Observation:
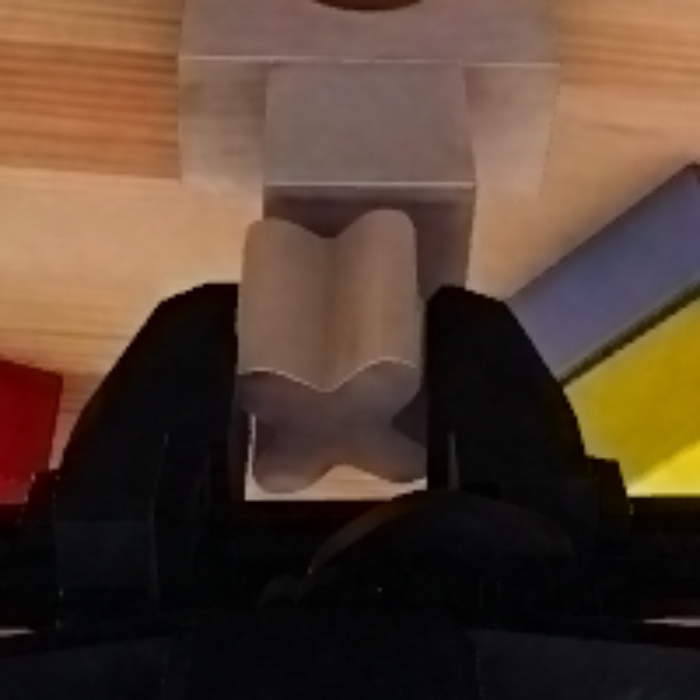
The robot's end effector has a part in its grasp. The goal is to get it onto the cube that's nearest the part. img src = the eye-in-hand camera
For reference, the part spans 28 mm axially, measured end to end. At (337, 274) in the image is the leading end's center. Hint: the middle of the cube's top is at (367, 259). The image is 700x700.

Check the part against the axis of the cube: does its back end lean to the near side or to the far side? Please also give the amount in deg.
2° to the near side
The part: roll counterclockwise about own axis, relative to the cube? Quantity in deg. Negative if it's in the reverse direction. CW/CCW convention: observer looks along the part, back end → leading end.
9
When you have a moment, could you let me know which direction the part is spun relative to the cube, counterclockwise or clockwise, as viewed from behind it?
Counterclockwise
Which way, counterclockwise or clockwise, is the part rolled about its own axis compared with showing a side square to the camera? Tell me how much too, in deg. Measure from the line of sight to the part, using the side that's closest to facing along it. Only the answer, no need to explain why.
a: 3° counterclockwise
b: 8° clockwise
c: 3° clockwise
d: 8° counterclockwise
d
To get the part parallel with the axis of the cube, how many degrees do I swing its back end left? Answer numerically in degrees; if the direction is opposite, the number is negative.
-1
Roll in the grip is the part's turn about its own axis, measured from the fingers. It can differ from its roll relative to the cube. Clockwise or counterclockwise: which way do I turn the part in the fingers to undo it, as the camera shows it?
clockwise
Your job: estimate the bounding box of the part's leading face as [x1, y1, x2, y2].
[239, 203, 428, 341]
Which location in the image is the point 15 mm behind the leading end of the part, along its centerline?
(335, 353)
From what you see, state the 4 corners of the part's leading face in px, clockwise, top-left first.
(239, 219), (411, 203), (428, 326), (267, 341)
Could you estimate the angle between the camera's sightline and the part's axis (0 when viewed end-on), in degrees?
44
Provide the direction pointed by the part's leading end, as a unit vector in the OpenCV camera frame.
[-0.02, -0.59, 0.81]
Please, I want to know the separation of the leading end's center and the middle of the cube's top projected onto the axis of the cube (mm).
3.3
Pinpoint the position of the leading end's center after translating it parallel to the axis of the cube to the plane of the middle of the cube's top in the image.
(336, 258)
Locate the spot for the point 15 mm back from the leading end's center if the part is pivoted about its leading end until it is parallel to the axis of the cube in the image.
(337, 356)
